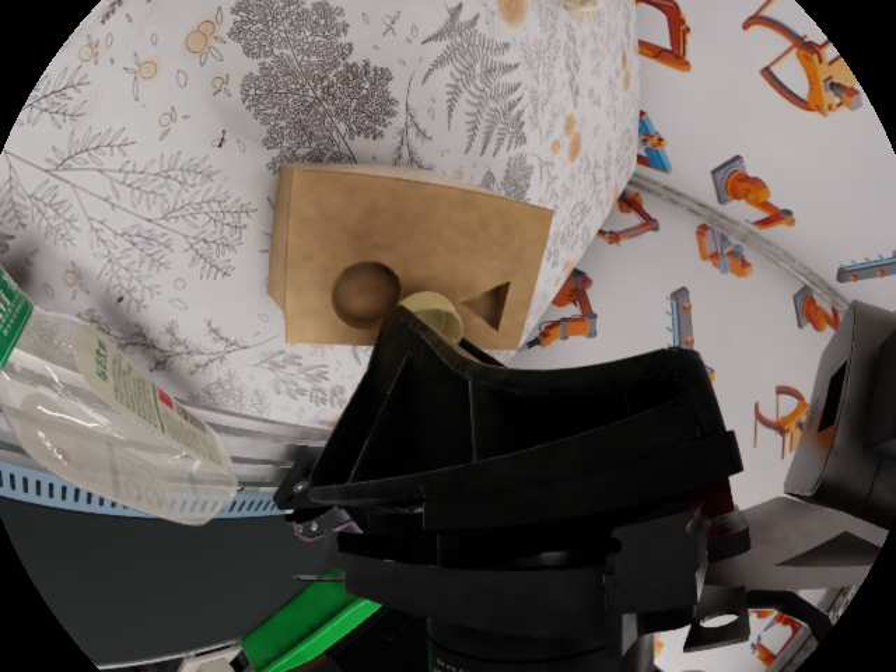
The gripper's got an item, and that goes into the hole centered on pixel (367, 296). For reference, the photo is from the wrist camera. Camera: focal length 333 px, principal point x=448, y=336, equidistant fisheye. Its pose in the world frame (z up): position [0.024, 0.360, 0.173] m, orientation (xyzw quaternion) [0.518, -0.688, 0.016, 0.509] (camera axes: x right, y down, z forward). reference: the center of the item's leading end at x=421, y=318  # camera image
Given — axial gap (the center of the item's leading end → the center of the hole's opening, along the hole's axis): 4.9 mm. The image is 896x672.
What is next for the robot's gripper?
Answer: Tilt the item's back end 12.0 deg to the near side, pivoting on its leading end. Shift the item 19.5 mm left and 16.8 mm to the near side. Then slide it straight in.

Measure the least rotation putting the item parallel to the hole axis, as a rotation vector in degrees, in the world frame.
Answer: [-3, 10, -5]

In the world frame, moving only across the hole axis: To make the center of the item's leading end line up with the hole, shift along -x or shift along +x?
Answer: +x

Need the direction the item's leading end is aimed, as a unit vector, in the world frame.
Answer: [-0.08, -0.46, -0.88]

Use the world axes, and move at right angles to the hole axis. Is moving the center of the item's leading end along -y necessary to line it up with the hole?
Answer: No
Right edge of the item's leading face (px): x=452, y=307
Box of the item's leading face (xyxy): [389, 290, 452, 344]
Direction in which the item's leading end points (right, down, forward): [-0.32, -0.60, 0.73]
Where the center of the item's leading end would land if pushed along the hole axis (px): x=419, y=314
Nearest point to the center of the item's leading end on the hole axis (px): x=367, y=300
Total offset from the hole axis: 25.8 mm
